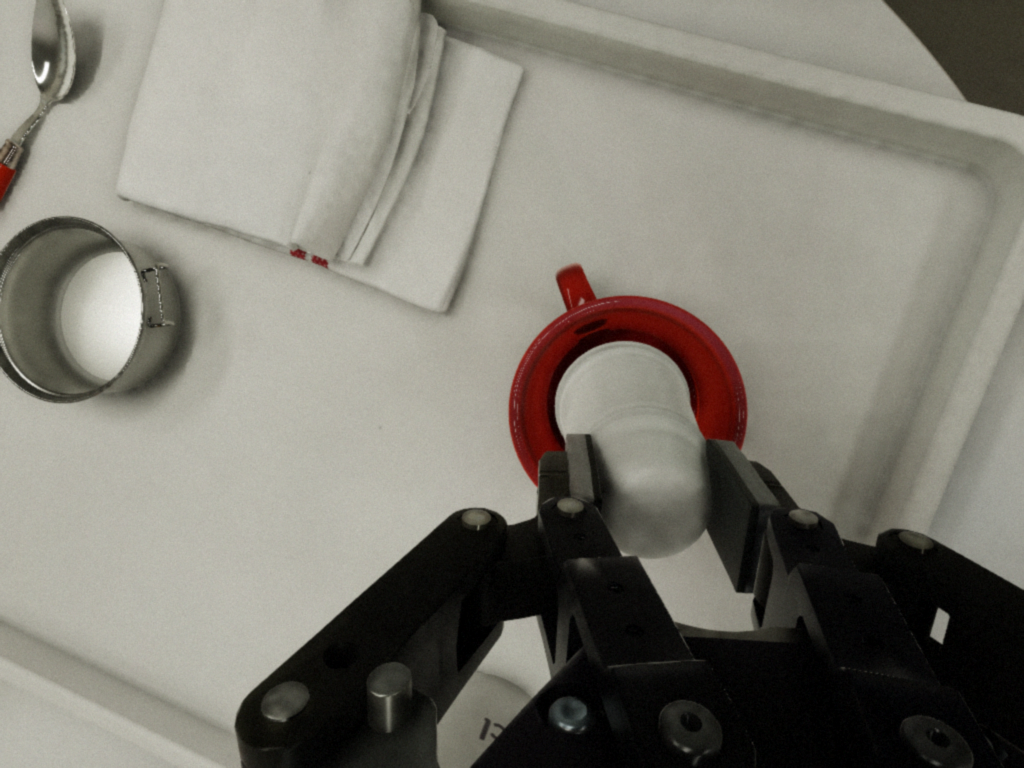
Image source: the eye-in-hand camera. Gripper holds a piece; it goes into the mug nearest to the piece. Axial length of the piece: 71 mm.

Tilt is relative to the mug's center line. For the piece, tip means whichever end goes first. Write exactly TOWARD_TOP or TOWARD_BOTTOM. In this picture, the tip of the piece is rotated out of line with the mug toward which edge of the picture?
TOWARD_TOP
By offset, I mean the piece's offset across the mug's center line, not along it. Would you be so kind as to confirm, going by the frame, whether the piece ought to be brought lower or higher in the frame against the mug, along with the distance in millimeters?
Lower, 4.6 mm
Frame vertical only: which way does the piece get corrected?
Toward the bottom
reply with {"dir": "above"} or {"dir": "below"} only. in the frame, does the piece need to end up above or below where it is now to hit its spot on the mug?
{"dir": "below"}
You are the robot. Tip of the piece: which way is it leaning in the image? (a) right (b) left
b
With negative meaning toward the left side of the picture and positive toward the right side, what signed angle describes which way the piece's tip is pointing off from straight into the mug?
-7°
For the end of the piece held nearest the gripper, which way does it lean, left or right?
right
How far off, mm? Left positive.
1.7 mm
